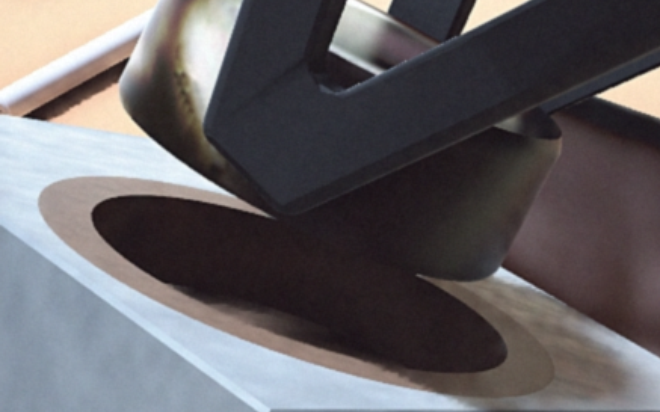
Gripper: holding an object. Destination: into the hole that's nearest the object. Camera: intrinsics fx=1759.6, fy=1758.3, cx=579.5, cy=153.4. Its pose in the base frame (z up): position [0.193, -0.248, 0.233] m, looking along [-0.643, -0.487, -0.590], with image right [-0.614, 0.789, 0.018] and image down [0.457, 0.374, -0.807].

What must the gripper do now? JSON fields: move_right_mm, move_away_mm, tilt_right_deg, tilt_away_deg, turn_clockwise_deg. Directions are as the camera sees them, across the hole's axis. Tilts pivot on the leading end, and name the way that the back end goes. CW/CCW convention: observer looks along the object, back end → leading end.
{"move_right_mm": 3.7, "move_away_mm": -6.8, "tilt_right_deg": -7, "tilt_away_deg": 2, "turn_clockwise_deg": 0}

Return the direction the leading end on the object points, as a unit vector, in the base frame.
[0.59, -0.11, -0.80]

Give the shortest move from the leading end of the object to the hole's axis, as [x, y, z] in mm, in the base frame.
[2.7, 7.0, 1.8]

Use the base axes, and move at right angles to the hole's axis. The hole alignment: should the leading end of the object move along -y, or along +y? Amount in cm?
+y, 0.70 cm

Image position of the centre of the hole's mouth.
[304, 279]

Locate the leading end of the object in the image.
[311, 176]

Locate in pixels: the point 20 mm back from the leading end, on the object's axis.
[381, 40]

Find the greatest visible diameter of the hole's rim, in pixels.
439 px

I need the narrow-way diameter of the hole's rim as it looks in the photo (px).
109 px

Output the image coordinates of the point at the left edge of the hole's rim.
[95, 205]

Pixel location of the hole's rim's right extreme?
[507, 350]

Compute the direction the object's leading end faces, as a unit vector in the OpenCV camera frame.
[-0.47, 0.87, 0.15]

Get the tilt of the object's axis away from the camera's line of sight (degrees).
77 deg

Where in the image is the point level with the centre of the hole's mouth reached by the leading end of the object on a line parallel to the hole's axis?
[281, 257]

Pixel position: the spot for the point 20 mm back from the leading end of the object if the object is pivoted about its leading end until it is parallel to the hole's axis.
[364, 32]
